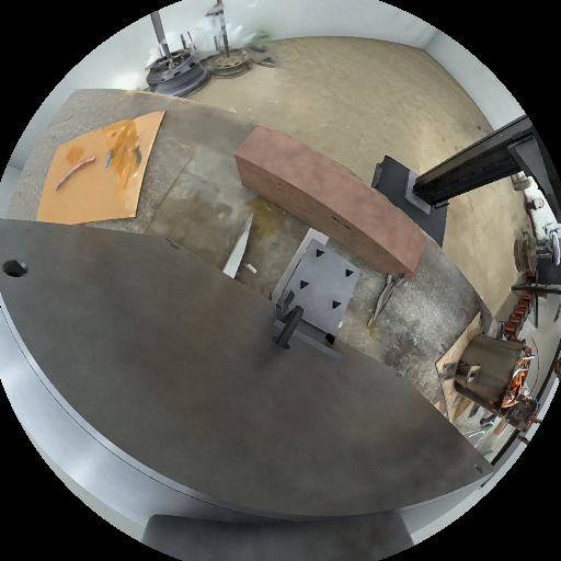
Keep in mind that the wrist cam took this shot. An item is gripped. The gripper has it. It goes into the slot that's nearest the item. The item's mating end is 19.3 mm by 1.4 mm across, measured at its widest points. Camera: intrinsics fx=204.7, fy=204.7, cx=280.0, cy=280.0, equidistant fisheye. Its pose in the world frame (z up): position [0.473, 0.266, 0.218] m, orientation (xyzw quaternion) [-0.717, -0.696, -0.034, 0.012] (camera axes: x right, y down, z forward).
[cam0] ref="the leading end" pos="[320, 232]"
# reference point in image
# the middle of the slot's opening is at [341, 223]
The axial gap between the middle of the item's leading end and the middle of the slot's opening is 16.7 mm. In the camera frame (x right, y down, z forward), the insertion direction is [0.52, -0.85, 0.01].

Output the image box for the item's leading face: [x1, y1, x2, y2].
[310, 227, 329, 237]

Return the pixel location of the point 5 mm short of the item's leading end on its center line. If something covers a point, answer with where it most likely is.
[317, 237]

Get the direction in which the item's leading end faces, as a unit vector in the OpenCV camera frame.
[0.52, -0.85, -0.02]

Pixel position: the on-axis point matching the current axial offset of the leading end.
[332, 238]

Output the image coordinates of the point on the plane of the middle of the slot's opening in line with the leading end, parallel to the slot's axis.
[329, 217]

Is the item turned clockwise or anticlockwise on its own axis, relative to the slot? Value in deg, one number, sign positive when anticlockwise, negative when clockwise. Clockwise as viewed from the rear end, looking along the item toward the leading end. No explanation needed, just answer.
17

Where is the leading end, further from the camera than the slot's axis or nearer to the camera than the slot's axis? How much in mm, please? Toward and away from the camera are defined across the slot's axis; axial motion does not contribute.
Hard to tell from this view: somewhere between 5.0 mm nearer and 6.0 mm further. A closer look or another angle would help.

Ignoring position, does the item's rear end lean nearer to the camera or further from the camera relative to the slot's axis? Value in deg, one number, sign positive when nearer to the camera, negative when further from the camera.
-2

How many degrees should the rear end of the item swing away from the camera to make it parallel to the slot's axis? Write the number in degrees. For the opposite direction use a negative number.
-2

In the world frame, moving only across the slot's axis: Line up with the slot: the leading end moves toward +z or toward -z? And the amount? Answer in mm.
Unclear from this view: probably between 1.0 mm -z and 9.0 mm +z. I'd look again from closer, or from another side.

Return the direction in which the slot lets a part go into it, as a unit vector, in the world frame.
[-0.84, 0.55, 0.00]

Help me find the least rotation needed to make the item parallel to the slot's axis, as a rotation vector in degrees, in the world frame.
[-1, -1, 0]

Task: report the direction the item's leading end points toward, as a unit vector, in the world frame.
[-0.84, 0.54, 0.03]
